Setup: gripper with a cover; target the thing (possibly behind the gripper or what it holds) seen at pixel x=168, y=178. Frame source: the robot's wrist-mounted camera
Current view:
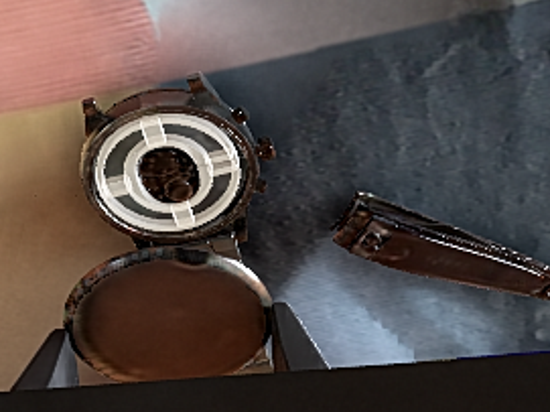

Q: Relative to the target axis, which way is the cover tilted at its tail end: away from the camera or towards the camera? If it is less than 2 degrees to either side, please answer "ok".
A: ok
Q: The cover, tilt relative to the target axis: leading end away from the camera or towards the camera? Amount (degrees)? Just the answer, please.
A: towards, 1 degree
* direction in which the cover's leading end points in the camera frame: [-0.07, -0.61, 0.79]
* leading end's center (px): [169, 319]
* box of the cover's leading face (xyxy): [64, 243, 272, 384]
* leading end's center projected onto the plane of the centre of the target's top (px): [166, 145]
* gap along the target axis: 56.0 mm
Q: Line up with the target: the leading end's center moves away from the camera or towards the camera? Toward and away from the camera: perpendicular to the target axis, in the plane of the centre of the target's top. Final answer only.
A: away
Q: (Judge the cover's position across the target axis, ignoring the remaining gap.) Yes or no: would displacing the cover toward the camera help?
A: No
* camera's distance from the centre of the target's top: 20.7 cm
